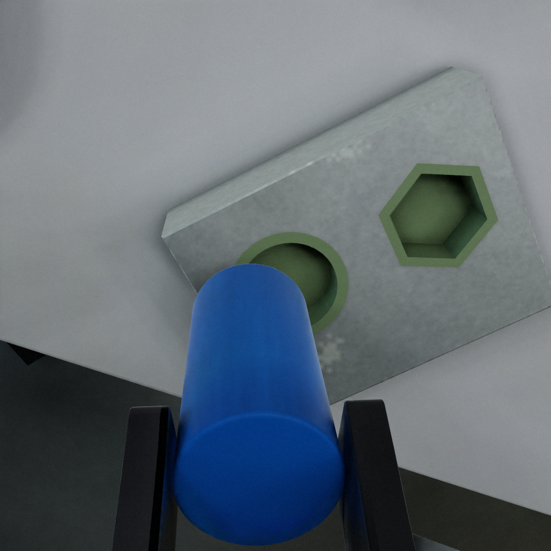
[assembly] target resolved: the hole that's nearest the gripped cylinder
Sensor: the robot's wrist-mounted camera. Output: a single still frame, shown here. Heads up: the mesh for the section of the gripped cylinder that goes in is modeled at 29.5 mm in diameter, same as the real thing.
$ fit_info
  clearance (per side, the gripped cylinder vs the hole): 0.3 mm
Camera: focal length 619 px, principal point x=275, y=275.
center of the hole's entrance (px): x=288, y=288
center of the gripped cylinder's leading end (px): x=249, y=315
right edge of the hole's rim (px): x=337, y=281
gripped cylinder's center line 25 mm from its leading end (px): x=252, y=369
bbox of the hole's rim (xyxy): [239, 242, 337, 331]
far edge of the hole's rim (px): x=294, y=331
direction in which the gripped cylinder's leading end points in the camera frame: [-0.06, -0.42, 0.91]
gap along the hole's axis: 29.9 mm
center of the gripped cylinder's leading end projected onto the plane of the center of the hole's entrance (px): x=246, y=269
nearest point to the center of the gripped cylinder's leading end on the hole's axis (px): x=299, y=337
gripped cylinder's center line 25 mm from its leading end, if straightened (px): x=253, y=368

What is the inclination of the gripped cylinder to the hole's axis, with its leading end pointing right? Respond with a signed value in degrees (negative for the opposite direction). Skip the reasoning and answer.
1.0

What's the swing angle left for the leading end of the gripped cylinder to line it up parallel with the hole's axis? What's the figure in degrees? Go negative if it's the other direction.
1.0

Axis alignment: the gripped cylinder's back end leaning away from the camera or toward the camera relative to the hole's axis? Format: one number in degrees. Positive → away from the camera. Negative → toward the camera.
0.8

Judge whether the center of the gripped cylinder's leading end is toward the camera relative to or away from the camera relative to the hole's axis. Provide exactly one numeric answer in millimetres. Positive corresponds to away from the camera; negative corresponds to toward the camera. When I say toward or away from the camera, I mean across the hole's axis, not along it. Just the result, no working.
-8.6

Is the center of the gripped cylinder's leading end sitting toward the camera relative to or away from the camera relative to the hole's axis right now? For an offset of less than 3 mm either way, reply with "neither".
toward
